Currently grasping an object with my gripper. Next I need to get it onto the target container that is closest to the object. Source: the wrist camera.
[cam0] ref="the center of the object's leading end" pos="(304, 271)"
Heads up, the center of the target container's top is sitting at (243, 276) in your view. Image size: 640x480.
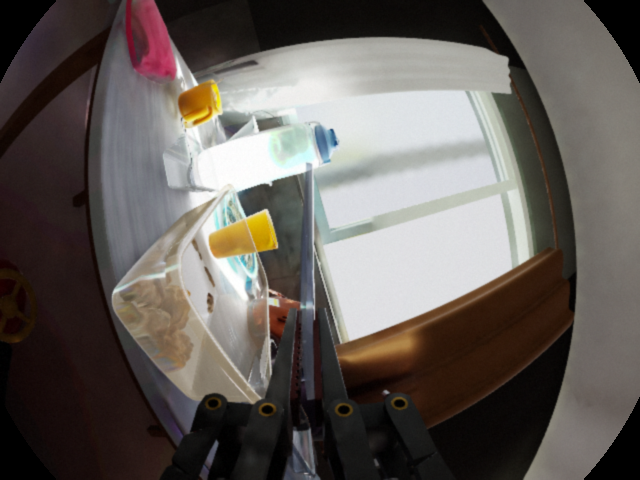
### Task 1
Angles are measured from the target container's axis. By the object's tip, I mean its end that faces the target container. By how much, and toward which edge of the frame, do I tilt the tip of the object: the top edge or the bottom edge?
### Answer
15.7° toward the bottom edge

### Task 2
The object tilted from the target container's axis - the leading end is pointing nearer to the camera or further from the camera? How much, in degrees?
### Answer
1.1° further

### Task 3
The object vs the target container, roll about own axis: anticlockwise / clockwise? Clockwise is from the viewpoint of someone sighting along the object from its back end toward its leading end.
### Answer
Anticlockwise

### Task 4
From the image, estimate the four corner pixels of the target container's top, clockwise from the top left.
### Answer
(232, 180), (268, 280), (276, 421), (163, 262)

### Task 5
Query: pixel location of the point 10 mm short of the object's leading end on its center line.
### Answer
(313, 271)

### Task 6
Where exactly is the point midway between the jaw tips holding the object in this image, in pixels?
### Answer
(307, 326)

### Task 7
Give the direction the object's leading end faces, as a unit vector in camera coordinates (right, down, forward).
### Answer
[-1.00, 0.01, -0.04]

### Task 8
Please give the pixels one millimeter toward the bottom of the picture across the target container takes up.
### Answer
0.9

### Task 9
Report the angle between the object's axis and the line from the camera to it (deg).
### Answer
88.5

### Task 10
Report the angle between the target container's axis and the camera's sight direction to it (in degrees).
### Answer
75.2

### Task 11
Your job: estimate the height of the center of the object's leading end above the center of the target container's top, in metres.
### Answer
0.068

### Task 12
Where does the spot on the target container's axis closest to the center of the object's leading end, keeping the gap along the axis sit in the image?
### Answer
(301, 260)

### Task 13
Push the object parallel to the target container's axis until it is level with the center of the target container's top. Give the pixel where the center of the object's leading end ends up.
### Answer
(247, 287)

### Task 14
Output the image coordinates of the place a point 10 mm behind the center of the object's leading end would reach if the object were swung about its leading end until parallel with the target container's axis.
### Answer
(313, 269)
